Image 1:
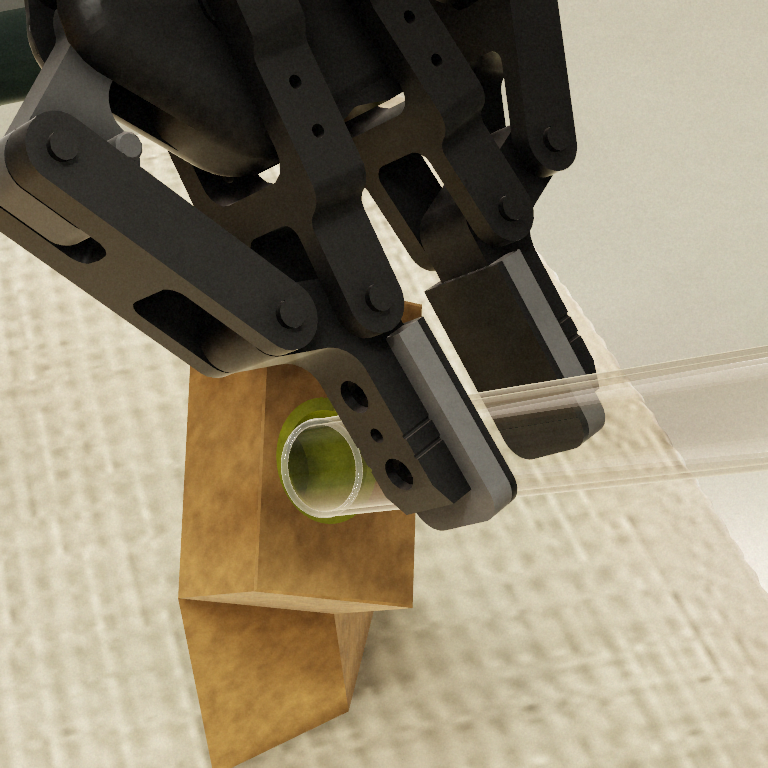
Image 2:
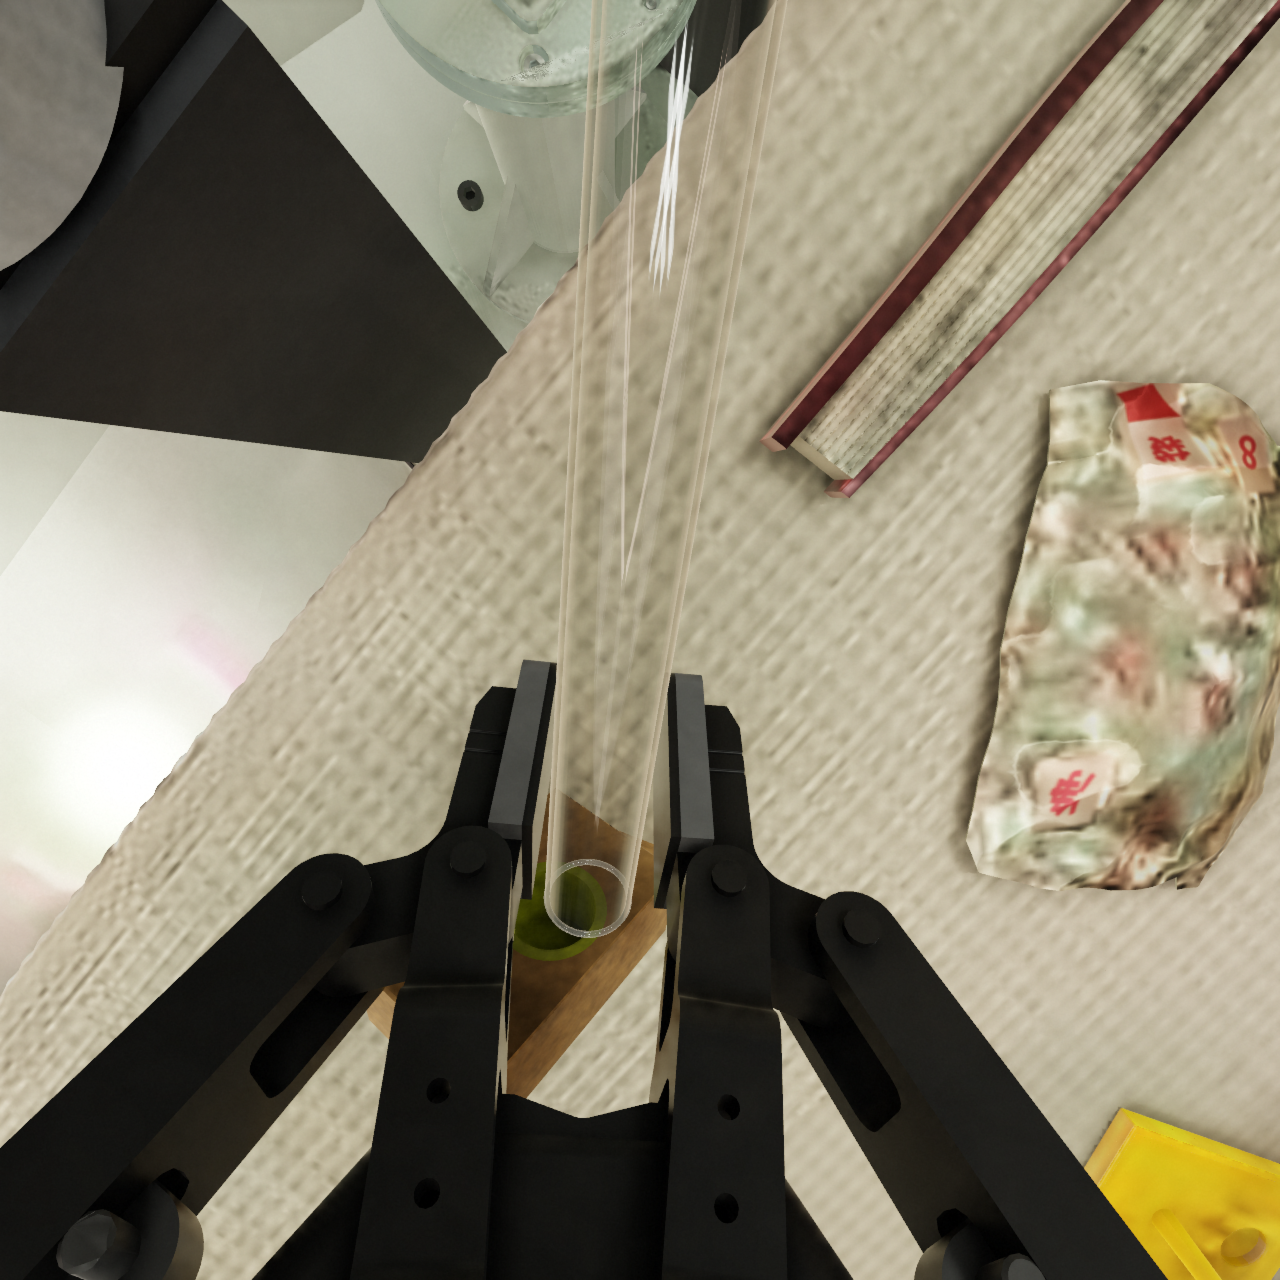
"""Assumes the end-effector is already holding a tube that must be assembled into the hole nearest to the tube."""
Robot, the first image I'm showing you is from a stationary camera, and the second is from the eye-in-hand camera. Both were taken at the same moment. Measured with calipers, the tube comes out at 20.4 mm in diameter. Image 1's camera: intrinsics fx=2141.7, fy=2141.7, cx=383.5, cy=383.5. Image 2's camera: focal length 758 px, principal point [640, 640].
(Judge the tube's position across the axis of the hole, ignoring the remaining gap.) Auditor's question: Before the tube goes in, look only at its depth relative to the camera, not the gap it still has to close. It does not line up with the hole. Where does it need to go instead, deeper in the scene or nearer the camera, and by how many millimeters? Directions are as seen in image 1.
Deeper in the scene, 9 mm
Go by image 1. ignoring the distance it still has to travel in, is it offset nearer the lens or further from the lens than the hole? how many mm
nearer the lens, 9 mm
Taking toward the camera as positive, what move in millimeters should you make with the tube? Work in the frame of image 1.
-9 mm
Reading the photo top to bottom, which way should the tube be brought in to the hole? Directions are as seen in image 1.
Toward the top
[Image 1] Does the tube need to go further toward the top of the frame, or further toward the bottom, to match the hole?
Further toward the top
